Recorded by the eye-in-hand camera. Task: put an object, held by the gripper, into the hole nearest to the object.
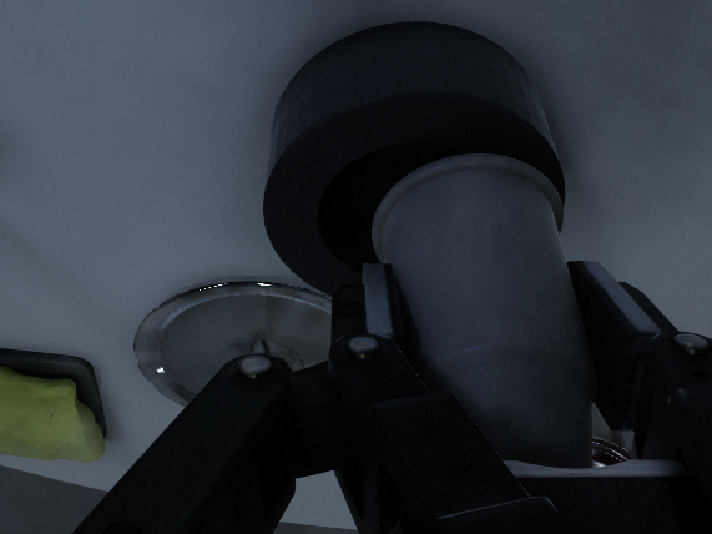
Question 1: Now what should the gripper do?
Move the object 13.1 mm left and 2.8 mm away from the camera. Then push it straight in.
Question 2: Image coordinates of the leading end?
(465,223)
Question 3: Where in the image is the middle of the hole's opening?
(412,219)
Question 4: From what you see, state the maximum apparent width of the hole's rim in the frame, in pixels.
192
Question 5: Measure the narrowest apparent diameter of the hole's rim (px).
137
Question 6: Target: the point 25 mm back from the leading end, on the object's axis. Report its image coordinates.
(479,300)
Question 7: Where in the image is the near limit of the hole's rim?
(399,144)
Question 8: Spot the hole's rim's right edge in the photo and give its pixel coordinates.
(509,205)
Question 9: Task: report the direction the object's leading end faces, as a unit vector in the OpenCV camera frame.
[0.00, -0.73, 0.68]
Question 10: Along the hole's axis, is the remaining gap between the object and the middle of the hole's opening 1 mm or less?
no
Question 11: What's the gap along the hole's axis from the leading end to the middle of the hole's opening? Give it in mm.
7.0 mm
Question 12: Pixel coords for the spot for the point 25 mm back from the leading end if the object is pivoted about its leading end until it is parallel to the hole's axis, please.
(477,301)
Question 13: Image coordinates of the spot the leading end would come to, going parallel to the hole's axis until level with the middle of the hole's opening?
(461,204)
